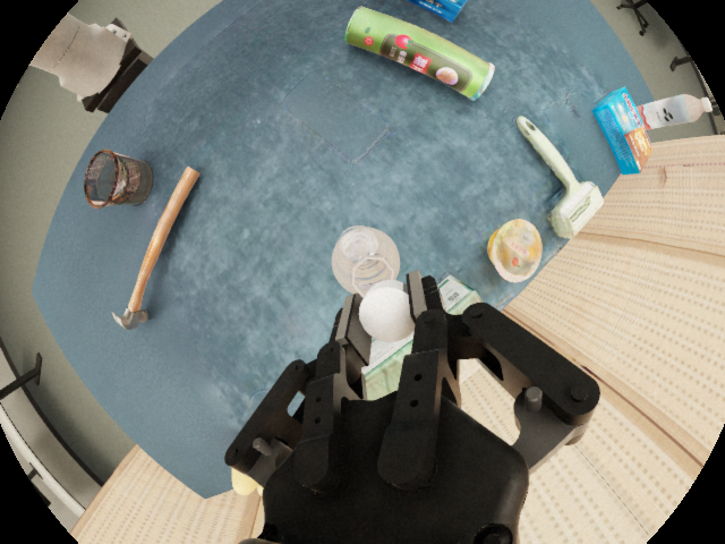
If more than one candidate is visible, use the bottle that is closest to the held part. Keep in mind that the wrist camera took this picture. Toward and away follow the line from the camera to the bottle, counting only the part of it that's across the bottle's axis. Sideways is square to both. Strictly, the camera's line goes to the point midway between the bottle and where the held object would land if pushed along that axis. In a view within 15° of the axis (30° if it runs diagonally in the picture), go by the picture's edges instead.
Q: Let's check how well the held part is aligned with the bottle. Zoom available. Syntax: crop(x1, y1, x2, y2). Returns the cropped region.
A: crop(300, 220, 460, 380)
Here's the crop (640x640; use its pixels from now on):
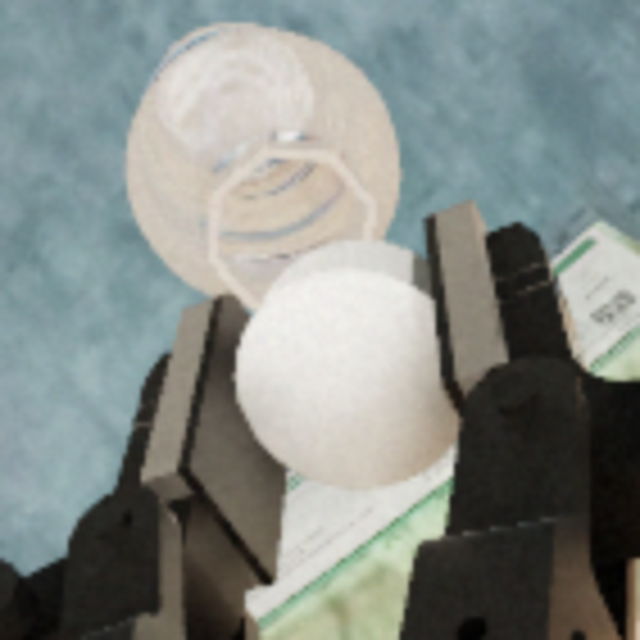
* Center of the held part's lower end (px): [364, 346]
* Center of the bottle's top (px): [291, 231]
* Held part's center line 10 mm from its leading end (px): [355, 374]
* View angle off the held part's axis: 22.6°
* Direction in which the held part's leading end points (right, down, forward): [0.22, -0.25, 0.94]

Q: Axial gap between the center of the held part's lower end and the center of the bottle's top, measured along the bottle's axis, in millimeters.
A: Unclear when looking along the axis: roughly 5 to 22 mm. A side view would settle it.
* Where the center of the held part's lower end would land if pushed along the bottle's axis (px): [356, 329]

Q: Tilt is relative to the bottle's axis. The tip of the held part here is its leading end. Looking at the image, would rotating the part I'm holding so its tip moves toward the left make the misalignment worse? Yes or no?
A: No

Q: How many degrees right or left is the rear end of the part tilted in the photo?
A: 15.7° left.

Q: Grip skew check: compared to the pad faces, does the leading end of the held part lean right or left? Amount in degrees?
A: 0.2° left

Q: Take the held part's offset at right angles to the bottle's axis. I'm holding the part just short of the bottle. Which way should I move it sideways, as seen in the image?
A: Left.

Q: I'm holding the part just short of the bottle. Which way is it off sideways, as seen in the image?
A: Right.

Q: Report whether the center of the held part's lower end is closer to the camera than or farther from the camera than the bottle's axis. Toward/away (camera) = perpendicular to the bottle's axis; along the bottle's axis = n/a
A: Farther

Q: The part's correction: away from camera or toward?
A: Toward the camera.
